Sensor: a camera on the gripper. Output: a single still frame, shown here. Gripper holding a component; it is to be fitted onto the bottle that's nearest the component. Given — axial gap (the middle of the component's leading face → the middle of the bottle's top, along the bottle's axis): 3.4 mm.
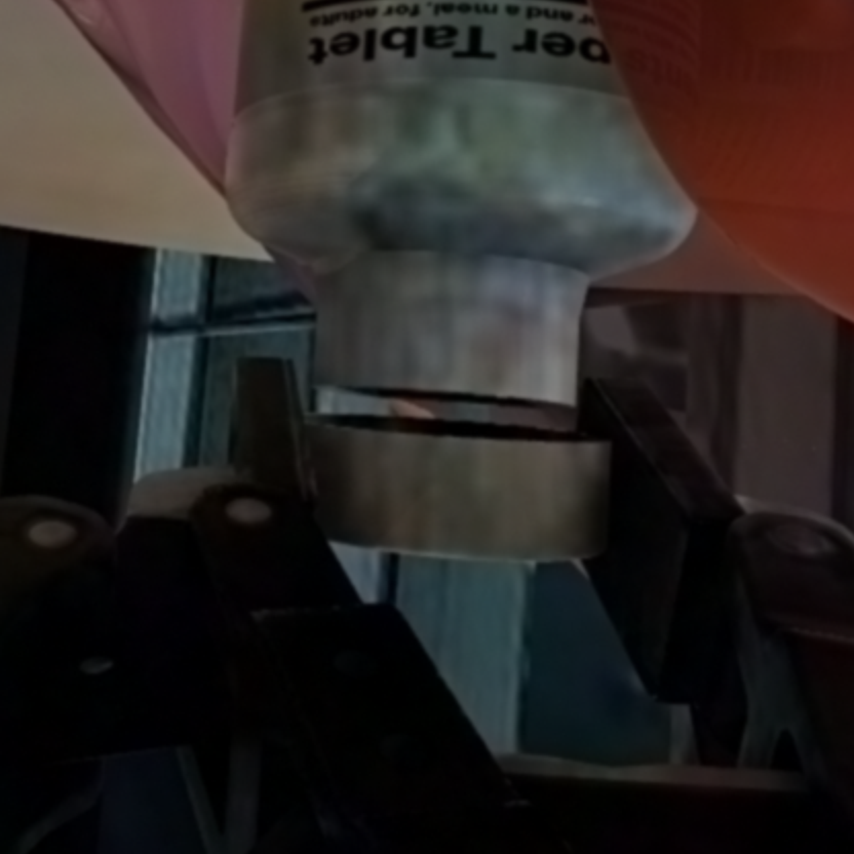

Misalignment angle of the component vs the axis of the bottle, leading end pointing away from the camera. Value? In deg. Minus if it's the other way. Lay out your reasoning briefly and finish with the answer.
If it were straight, the component would be seen about 88° from end-on
It's seen about 93° from end-on
Its tail end leans 93 - 88 = 5° away from the camera, so its leading end points towards the camera
Final answer: -5
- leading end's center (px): (440, 426)
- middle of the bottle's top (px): (441, 397)
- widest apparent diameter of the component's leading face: 334 px
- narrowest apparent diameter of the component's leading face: 19 px
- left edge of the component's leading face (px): (279, 415)
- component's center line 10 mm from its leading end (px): (436, 509)
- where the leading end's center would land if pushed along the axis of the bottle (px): (442, 398)
